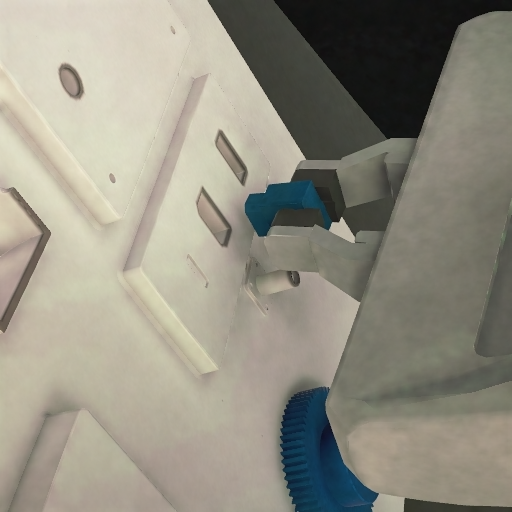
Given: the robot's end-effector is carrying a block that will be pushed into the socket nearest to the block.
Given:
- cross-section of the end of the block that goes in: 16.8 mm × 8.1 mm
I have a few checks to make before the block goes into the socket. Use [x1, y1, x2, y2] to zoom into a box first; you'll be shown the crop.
[170, 160, 290, 280]
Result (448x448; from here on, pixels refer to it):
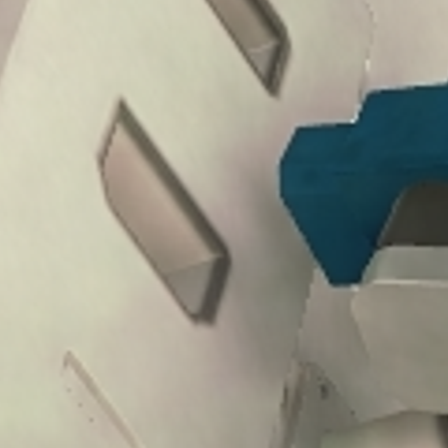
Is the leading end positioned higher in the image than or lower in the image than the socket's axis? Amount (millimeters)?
lower, 4.2 mm
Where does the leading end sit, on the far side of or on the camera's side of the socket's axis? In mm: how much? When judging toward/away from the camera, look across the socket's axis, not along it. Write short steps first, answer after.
Leading end at [317, 214], socket at [163, 220]
Gap along the axis ≈ 10.9 mm
Pushed straight in, it lands at [224, 245]
Its miss has a component of 50.3 px away from the camera
Scale that way ≈ 4.59 px/mm
Offset = 50.3 / 4.59 = 11.0 mm
So: far side, 11.0 mm
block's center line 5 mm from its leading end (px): [361, 210]
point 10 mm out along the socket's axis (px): [250, 191]
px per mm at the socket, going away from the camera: 4.7
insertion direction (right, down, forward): [-0.86, 0.27, 0.44]
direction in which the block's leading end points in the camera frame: [-0.86, 0.06, 0.51]
